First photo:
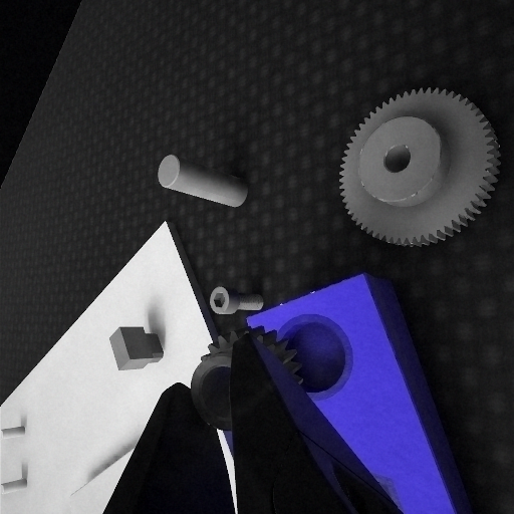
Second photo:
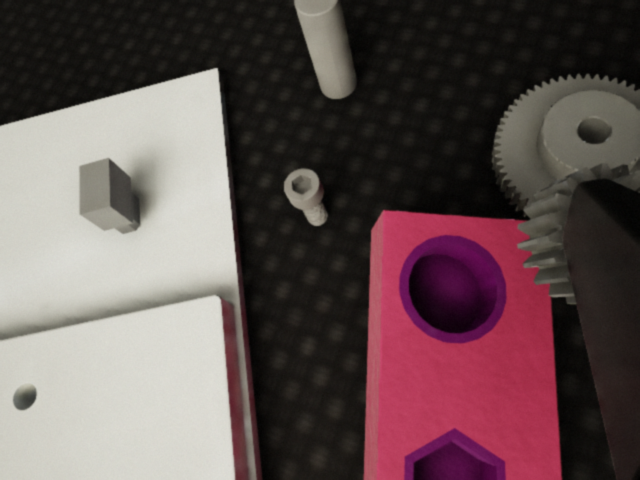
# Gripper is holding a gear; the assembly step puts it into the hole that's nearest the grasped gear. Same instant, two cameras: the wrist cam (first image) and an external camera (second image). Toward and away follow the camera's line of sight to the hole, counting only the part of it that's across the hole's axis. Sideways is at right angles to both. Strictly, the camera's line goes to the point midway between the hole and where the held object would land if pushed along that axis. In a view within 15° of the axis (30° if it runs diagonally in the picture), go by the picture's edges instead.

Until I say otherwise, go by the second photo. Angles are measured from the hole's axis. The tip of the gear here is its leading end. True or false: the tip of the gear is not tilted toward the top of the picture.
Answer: False
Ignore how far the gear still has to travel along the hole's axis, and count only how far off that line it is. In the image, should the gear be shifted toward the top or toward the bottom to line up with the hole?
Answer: Toward the top
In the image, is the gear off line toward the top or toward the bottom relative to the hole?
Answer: Toward the bottom
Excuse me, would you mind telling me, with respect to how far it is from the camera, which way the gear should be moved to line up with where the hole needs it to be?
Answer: Nearer the camera
